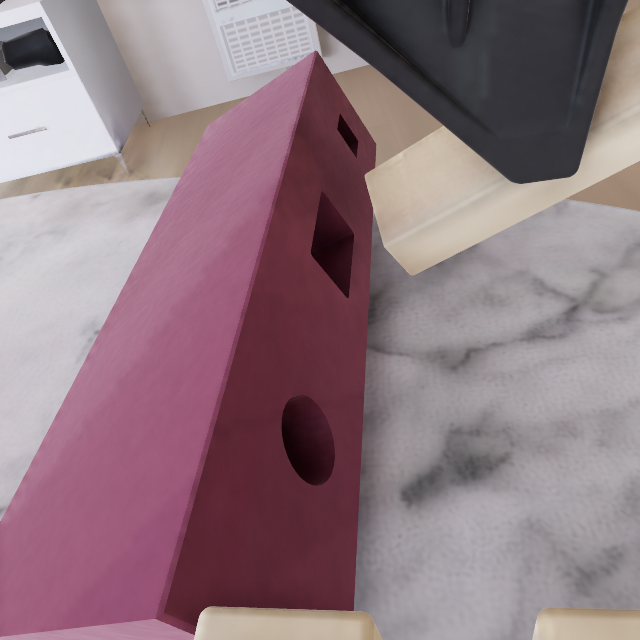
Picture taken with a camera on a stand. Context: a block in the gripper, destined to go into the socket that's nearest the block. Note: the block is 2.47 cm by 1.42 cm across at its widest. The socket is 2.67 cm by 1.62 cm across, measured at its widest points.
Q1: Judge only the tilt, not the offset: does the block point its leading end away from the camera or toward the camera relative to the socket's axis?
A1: Toward
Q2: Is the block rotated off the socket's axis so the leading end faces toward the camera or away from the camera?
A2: Toward
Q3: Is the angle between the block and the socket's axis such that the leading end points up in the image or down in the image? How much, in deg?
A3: Down, 3.9 degrees
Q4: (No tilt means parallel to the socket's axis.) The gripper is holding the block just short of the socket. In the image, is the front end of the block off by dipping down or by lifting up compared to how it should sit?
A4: down
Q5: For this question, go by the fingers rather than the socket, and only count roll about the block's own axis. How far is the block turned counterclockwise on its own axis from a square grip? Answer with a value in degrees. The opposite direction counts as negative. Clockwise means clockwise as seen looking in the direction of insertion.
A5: +13.9
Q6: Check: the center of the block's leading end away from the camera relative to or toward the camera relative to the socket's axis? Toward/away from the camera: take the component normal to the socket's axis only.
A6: Away
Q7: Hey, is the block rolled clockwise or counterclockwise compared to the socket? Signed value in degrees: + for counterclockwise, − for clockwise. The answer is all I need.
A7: +15.1
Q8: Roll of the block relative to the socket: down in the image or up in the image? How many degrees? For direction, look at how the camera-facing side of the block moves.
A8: Down, 15.1 degrees
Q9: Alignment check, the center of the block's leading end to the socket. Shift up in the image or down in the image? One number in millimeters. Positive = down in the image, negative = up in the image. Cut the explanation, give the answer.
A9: -1.6
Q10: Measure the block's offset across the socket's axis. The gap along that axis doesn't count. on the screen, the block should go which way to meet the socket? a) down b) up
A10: b
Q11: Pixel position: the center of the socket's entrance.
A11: [334, 242]
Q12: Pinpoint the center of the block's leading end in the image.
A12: [386, 225]
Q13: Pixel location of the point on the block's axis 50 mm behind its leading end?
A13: [600, 104]
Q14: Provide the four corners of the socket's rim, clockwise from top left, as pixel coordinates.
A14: [321, 189], [354, 233], [348, 299], [310, 254]
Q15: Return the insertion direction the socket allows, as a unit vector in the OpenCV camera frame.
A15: [-0.82, 0.34, 0.46]
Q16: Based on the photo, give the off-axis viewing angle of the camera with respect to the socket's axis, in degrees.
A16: 67.3 degrees
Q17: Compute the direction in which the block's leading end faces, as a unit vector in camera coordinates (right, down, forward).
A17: [-0.82, 0.42, 0.40]
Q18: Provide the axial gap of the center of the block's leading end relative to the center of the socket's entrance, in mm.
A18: 13.7 mm
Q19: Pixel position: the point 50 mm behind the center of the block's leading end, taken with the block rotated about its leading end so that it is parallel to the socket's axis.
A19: [609, 119]
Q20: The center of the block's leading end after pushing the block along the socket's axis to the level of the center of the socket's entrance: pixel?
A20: [338, 248]
